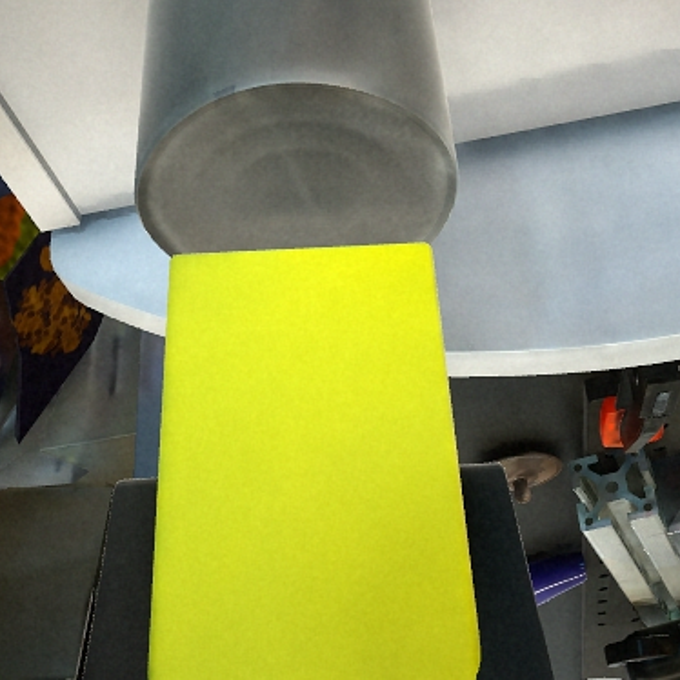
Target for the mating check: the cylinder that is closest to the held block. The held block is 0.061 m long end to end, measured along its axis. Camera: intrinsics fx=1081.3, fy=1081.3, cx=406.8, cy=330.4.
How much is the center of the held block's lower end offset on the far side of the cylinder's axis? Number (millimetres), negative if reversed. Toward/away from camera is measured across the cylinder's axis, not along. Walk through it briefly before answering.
Leading end at (308, 319), cylinder at (299, 199)
Gap along the axis ≈ 21.2 mm
Pushed straight on, it lands at (301, 191)
Its miss has a component of 8.5 px nearer to the camera
Scale that way ≈ 4.97 px/mm
Offset = 8.5 / 4.97 = 1.7 mm
Answer: -1.7
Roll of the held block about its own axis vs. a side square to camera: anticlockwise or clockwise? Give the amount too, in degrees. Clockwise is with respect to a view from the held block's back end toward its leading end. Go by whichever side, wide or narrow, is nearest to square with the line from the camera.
Anticlockwise, 2°
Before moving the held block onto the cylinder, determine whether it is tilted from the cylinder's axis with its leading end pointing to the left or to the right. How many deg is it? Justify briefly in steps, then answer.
Leading end at (308, 319)
30 mm back along its center line: (316, 546)
If it were straight, that would be at (319, 545)
The difference has a component of 2.7 px to the left
At about 9.3 px/mm, that's 2.7 / 9.3 = 0.3 mm
Its back end leans asin(0.3 / 30) = 1° that way, so its leading end points to the right
Answer: Right, 1°
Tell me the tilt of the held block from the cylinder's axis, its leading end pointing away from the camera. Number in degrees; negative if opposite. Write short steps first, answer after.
If it were straight, the held block would be seen about 55° from end-on
It's seen about 55° from end-on
Its back end leans 55 - 55 = 0°
Answer: 0
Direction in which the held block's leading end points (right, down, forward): [-0.08, -0.82, 0.56]
